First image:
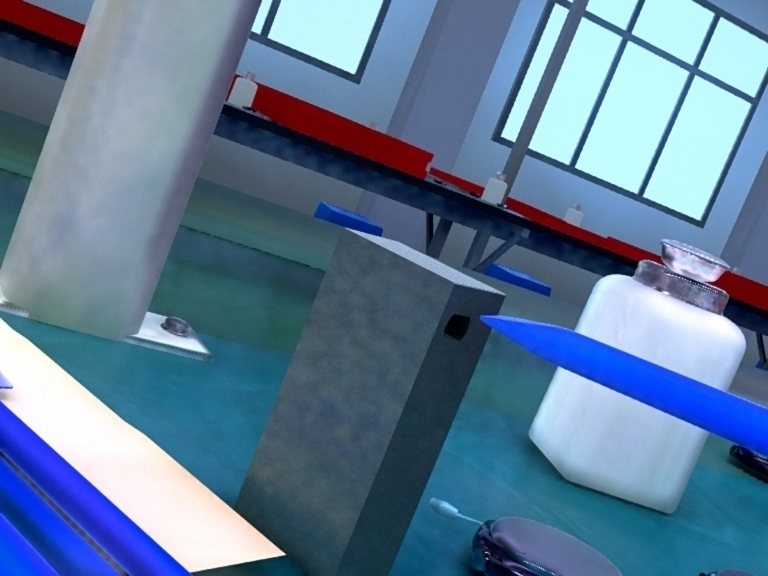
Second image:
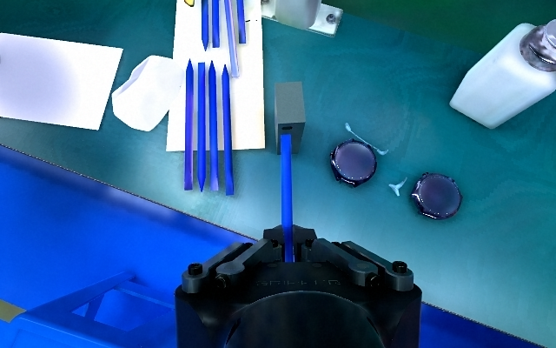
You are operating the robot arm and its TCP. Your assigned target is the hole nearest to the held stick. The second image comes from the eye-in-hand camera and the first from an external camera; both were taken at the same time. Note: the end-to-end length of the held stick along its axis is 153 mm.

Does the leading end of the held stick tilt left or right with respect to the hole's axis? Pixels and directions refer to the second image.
Right

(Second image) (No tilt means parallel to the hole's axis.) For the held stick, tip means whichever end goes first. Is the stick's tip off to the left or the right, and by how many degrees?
The right, 3°

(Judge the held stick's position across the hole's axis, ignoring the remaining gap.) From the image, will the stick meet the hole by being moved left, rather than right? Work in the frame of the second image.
No

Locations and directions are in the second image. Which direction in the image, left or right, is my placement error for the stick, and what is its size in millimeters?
Left, 1.4 mm

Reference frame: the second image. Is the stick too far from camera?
No

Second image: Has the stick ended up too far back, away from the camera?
No

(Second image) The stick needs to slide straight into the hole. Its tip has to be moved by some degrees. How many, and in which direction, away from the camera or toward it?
5 degrees, toward the camera.

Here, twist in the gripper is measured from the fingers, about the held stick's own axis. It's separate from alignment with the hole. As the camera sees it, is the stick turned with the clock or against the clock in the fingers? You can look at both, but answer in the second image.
against
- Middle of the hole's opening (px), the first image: (456, 327)
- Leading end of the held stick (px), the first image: (489, 316)
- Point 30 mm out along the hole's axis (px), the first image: (558, 382)
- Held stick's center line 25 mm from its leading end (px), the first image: (578, 353)
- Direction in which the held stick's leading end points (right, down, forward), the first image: [-0.68, -0.30, 0.67]
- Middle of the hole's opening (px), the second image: (287, 128)
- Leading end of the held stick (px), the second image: (285, 134)
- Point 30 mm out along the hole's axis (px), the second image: (289, 161)
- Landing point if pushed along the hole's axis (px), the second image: (285, 125)
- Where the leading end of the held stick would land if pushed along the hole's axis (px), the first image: (462, 302)

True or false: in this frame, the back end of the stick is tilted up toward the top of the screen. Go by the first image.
True

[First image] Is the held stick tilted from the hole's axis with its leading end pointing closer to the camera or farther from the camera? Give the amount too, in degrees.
4° farther
